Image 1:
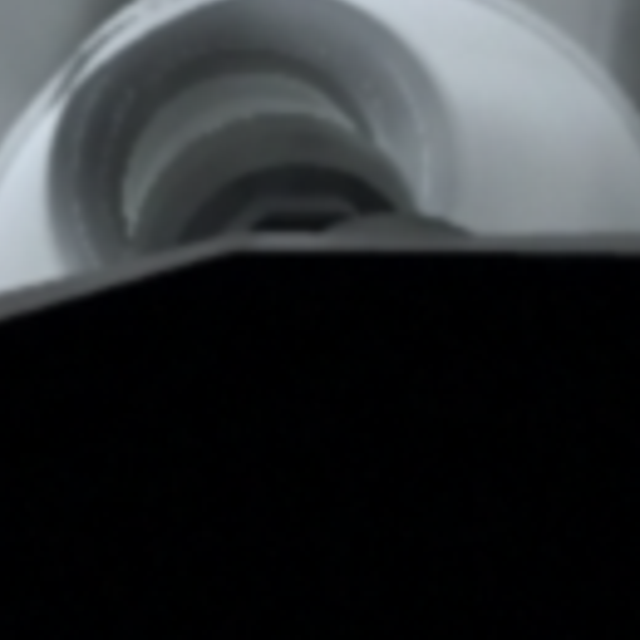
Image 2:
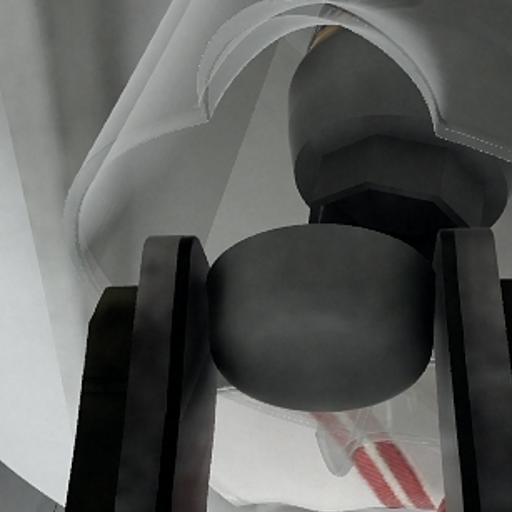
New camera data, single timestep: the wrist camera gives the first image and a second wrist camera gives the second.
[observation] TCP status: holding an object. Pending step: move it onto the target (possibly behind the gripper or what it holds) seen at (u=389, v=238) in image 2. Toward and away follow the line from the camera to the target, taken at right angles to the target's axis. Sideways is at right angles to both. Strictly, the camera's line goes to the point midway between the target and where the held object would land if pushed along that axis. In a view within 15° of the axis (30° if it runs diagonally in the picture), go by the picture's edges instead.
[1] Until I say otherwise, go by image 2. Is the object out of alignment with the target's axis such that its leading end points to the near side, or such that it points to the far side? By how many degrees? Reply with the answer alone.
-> 2.5° to the far side
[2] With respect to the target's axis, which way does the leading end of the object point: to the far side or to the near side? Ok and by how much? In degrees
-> 2.5° to the far side
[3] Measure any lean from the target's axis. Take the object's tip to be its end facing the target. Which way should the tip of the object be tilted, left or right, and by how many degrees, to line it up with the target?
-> Right, 10.3 degrees
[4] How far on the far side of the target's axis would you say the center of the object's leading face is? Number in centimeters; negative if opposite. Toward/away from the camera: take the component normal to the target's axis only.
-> -0.10
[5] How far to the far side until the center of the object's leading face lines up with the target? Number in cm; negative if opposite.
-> 0.10
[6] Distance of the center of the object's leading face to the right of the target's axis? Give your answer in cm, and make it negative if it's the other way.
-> -0.77
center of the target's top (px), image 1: (306, 311)
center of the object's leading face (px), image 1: (393, 350)
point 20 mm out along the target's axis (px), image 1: (336, 372)
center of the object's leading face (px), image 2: (320, 293)
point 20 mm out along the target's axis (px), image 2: (365, 363)
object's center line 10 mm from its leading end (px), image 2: (320, 358)
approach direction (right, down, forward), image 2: [0.21, -0.85, 0.48]
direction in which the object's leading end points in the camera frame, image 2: [0.03, -0.85, 0.52]
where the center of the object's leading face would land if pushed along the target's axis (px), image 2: (336, 224)
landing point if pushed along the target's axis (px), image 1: (372, 317)
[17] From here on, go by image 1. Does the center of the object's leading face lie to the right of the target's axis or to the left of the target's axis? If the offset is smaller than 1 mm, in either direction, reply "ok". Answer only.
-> right
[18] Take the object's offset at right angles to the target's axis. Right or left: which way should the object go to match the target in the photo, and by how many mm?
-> Left, 6.2 mm
